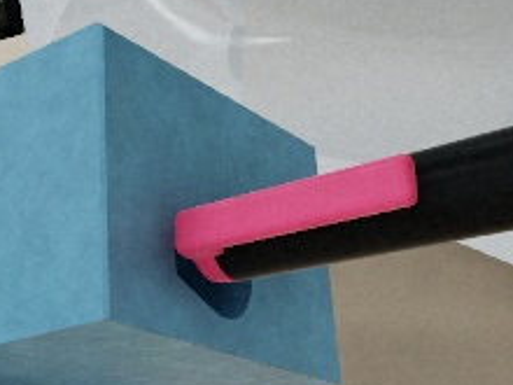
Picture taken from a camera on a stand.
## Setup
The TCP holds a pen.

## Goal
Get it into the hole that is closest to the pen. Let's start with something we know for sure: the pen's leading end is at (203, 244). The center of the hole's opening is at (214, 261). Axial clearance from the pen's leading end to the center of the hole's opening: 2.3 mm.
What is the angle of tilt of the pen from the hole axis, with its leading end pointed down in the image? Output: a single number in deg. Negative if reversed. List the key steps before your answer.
Leading end at (203, 244)
30 mm back along its center line: (408, 197)
If it were straight, that would be at (409, 188)
The difference has a component of 8.2 px down in the image
At about 8.54 px/mm, that's 8.2 / 8.54 = 1.0 mm
Its rear end leans asin(1.0 / 30) = 2° that way, so its leading end points up in the image
So: -2
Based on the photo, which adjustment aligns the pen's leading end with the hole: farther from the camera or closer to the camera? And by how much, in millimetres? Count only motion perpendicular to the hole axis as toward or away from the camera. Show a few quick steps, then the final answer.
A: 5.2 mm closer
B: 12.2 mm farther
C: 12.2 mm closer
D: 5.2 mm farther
Leading end at (203, 244), hole at (214, 261)
Gap along the axis ≈ 2.3 mm
Pushed straight in, it lands at (189, 247)
Its miss has a component of 20.1 px closer to the camera
Scale that way ≈ 3.9 px/mm
Offset = 20.1 / 3.9 = 5.2 mm
So: D
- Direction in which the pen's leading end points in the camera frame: [-0.73, 0.25, 0.64]
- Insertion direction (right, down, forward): [-0.75, 0.28, 0.60]
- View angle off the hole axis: 58°
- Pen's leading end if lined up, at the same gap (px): (228, 258)
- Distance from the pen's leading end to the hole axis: 5.8 mm
